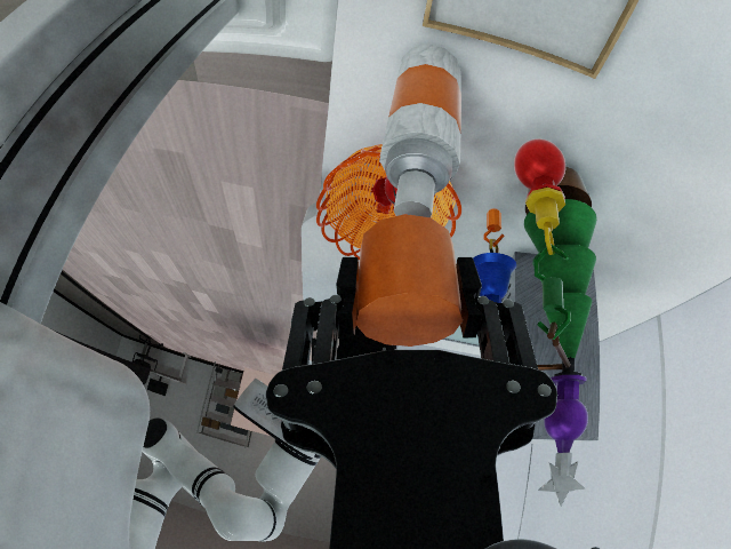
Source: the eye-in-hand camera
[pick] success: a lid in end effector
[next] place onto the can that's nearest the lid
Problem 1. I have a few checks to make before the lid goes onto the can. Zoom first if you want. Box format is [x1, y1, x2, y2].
[300, 160, 500, 360]
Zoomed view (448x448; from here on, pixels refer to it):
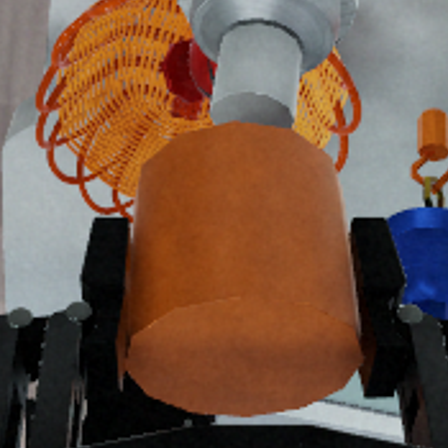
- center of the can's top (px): (251, 118)
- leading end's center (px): (238, 195)
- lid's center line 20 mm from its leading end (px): (241, 274)
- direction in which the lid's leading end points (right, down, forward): [0.04, -0.80, 0.60]
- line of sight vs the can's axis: 54°
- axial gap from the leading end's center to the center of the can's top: 17.4 mm
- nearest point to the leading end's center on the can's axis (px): (242, 187)
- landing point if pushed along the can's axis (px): (248, 127)
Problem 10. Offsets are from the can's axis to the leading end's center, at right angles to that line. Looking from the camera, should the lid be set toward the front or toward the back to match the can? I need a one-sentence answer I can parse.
It should be set toward the front.
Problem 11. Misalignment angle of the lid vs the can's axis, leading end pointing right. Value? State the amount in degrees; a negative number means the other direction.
-8
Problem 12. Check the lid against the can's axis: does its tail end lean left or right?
right
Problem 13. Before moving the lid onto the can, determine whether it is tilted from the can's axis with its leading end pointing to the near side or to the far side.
far side
